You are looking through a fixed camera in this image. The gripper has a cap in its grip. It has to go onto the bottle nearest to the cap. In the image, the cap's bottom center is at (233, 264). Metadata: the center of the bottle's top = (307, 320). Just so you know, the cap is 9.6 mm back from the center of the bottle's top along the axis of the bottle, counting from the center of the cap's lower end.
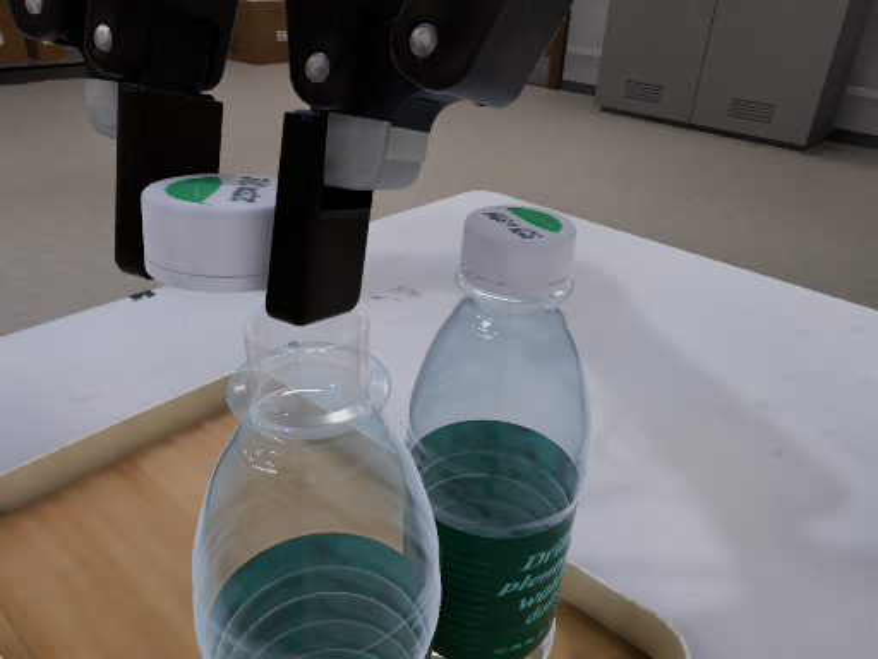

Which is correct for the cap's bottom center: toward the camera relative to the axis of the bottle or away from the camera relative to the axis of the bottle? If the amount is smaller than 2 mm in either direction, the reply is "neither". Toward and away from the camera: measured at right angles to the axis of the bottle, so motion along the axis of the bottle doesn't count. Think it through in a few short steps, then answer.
Bottom at (233, 264), bottle at (307, 320)
Gap along the axis ≈ 9.6 mm
Pushed straight on, it lands at (237, 306)
Its miss has a component of 18.1 px away from the camera
Scale that way ≈ 2.24 px/mm
Offset = 18.1 / 2.24 = 8.1 mm
Answer: Away

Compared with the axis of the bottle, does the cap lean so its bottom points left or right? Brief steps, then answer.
Bottom at (233, 264)
10 mm back along its center line: (230, 216)
If it were straight, that would be at (228, 217)
The difference has a component of 2.3 px right
At about 5.3 px/mm, that's 2.3 / 5.3 = 0.4 mm
Its rear end leans asin(0.4 / 10) = 2° that way, so its bottom points left
Answer: Left

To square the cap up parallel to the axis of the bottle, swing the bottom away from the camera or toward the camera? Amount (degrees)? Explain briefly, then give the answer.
If it were straight, the cap would be seen about 66° from end-on
It's seen about 71° from end-on
Its rear end leans 71 - 66 = 5° away from the camera, so its bottom points toward the camera
Answer: 5 deg away
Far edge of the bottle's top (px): (302, 292)
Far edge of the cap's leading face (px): (234, 241)
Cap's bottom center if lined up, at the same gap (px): (305, 277)
